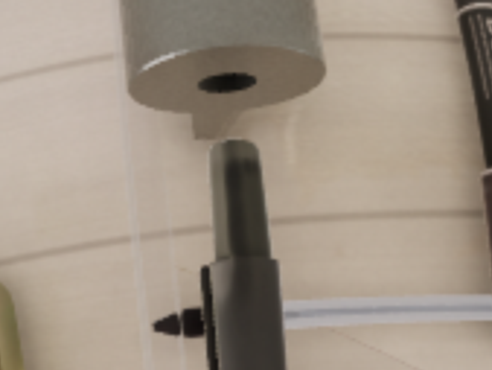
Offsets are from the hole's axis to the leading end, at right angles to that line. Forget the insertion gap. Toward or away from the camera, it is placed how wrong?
Too far away from the camera
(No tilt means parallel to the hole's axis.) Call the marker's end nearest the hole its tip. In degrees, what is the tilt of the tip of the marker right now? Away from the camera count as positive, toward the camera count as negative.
+6°
